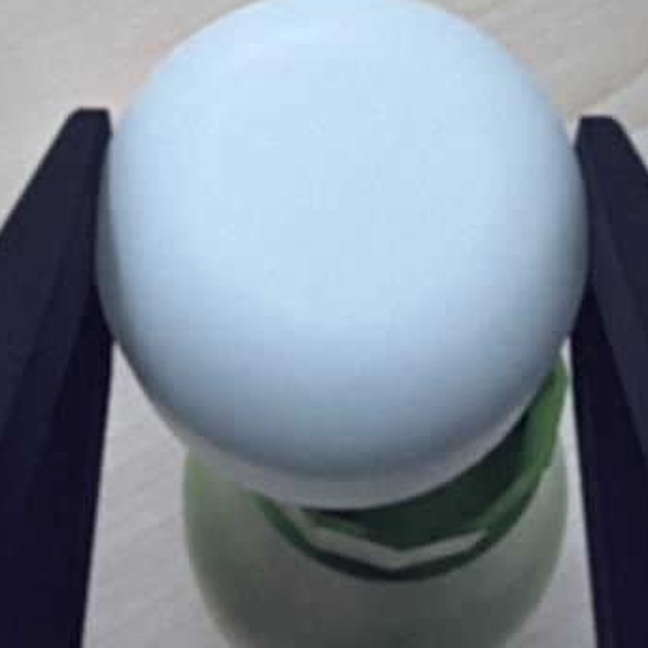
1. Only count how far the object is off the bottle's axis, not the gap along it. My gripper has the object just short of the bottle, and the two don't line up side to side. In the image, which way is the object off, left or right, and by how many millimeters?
Left, 7.7 mm
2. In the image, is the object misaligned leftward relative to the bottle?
Yes
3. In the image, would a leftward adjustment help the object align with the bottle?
No
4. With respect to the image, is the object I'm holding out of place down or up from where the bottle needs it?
up
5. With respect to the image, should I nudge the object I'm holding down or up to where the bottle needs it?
down
